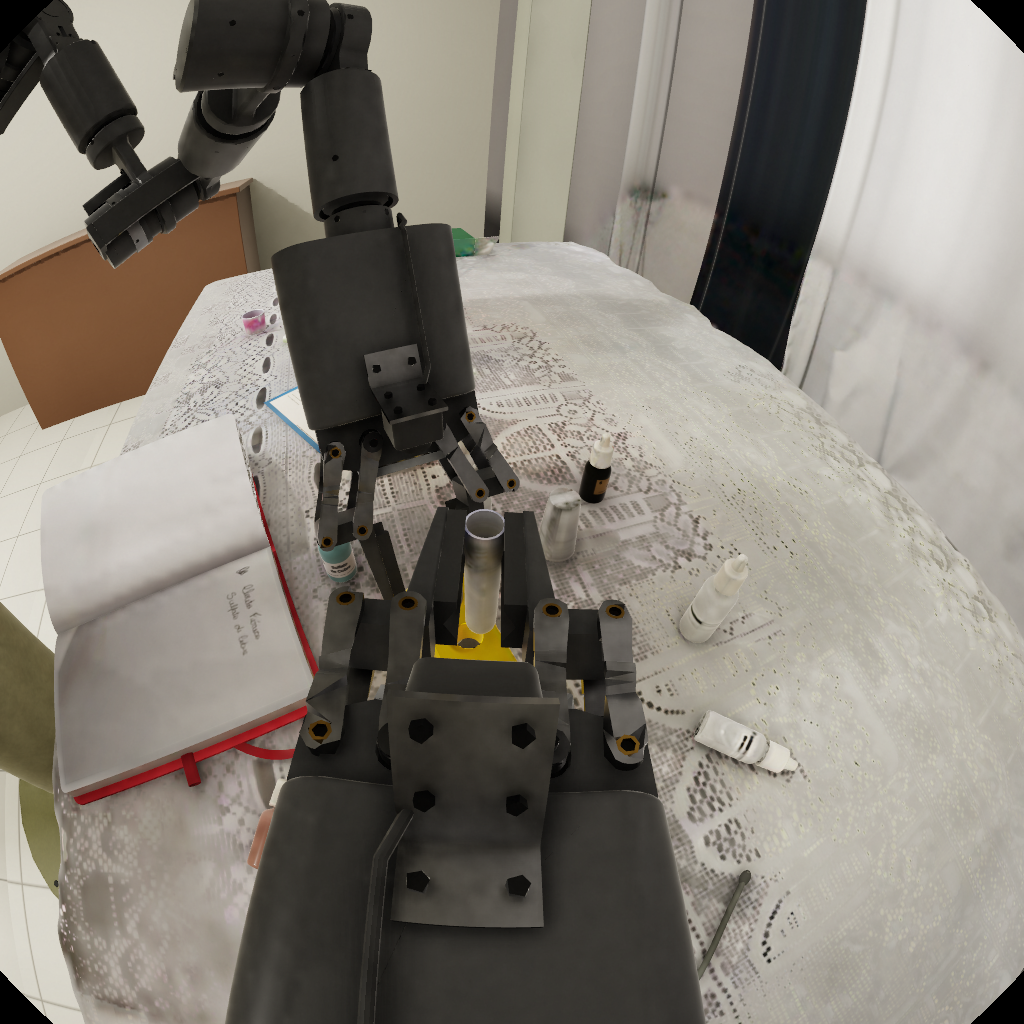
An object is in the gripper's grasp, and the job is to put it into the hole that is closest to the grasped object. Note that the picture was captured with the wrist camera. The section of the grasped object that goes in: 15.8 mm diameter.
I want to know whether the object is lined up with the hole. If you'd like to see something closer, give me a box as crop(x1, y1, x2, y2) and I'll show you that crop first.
crop(410, 510, 560, 660)
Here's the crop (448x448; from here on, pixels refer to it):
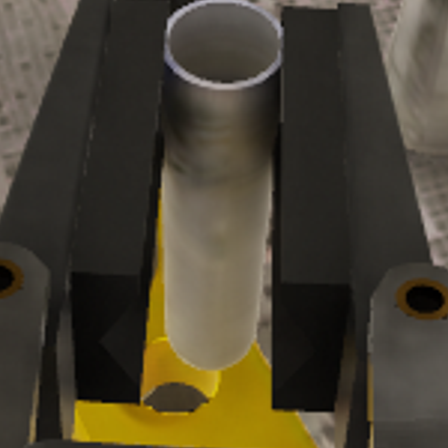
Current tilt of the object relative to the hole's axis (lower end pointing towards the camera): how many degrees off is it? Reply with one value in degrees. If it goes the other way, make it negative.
1
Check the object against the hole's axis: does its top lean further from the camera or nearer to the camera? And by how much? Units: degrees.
1 degree further
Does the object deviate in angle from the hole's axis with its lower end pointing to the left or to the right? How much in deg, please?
0 degrees
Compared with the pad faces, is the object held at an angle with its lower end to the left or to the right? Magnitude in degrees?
0 degrees
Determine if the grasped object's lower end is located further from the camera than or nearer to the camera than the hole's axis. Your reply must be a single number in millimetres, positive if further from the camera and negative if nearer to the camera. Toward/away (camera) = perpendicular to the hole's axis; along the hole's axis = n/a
-4
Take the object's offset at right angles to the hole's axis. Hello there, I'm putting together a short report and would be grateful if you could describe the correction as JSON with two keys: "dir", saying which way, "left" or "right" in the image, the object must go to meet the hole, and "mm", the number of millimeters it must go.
{"dir": "left", "mm": 6}
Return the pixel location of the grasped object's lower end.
(210, 342)
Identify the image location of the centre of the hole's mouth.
(174, 374)
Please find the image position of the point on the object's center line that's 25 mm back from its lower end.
(213, 261)
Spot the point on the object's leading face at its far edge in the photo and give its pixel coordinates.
(210, 311)
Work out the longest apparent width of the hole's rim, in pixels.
86
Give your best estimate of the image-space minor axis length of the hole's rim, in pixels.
74
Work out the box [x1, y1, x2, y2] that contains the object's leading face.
[172, 311, 248, 375]
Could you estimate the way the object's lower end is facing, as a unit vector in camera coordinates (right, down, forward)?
[-0.08, 0.71, 0.70]
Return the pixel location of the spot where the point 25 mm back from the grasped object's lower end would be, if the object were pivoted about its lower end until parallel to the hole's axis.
(213, 264)
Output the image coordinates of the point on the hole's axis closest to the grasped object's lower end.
(174, 324)
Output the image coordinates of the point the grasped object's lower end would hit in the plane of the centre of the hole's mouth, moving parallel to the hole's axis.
(208, 392)
